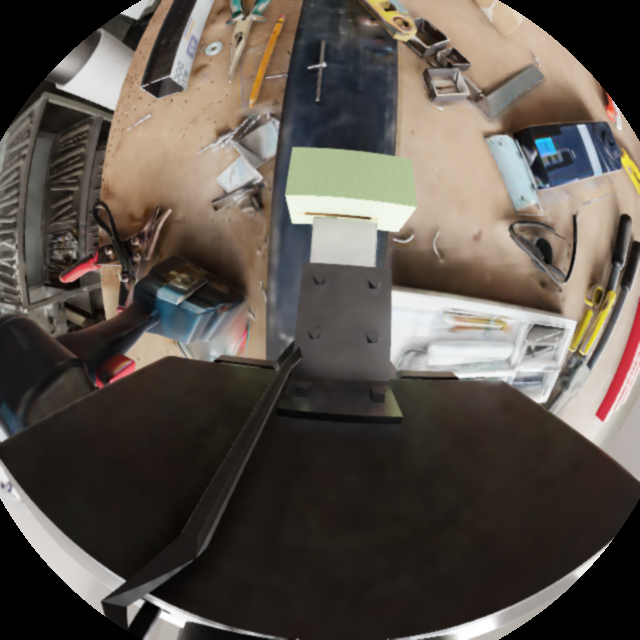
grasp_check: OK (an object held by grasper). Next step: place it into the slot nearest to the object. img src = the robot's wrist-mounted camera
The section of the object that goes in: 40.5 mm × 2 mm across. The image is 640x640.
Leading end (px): (345, 218)
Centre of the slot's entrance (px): (338, 215)
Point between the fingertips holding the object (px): (335, 358)
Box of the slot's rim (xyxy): [304, 212, 371, 219]
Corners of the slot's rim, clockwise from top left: (304, 212), (371, 217), (370, 219), (304, 214)
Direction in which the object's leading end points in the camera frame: [0.06, -0.99, -0.11]
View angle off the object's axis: 73°
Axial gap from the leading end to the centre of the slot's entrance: 1 mm
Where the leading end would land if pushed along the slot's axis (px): (345, 217)
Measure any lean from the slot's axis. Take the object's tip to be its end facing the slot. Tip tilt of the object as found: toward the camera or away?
As found, the tip is tilted 10° toward the camera.
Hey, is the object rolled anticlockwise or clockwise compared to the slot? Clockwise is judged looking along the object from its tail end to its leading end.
Anticlockwise
